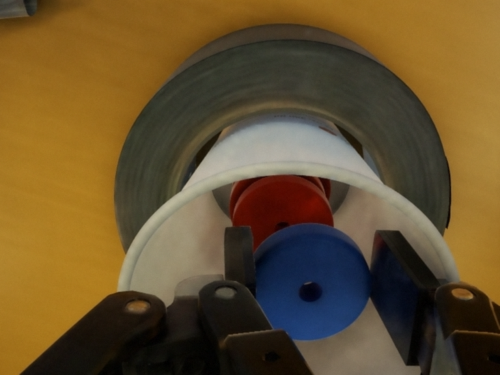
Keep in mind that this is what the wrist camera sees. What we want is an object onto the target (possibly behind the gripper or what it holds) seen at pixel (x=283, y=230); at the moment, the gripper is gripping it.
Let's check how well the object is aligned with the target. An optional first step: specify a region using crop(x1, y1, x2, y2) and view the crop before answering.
crop(180, 100, 420, 340)
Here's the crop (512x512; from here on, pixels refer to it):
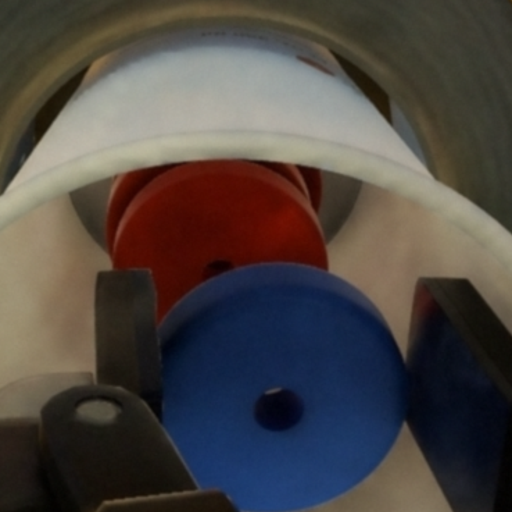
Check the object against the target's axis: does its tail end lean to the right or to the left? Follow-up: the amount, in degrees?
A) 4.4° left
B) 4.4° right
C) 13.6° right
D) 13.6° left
B
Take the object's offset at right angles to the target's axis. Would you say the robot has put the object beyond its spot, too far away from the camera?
No
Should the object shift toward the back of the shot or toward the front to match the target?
Toward the back
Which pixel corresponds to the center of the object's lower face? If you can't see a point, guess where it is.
(268, 372)
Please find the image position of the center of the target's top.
(220, 278)
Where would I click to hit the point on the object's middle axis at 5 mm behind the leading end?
(273, 391)
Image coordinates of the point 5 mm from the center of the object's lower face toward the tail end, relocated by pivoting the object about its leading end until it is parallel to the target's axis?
(270, 391)
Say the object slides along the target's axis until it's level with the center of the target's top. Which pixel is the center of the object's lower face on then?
(256, 271)
